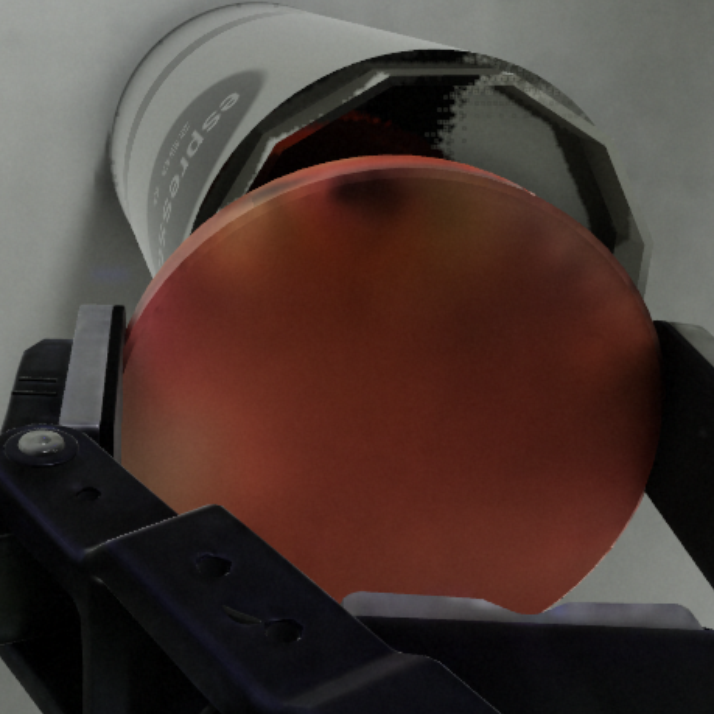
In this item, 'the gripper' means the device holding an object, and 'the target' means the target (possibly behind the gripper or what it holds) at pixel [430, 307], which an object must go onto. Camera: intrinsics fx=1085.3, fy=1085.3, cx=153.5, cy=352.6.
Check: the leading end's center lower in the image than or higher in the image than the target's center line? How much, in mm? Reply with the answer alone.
lower, 13 mm

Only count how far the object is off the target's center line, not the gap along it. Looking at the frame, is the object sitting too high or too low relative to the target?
Too low

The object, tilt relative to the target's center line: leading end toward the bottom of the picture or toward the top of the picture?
up

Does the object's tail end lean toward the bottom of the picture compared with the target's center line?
yes

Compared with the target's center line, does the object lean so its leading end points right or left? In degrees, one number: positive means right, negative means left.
7

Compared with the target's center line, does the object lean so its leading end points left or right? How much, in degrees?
right, 7 degrees

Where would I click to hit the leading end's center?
(370, 412)

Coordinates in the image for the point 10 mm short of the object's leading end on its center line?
(384, 444)

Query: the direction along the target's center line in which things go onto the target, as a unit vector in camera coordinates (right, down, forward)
[-0.12, -0.35, 0.93]

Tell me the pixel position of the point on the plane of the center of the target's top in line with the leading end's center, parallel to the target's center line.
(356, 394)
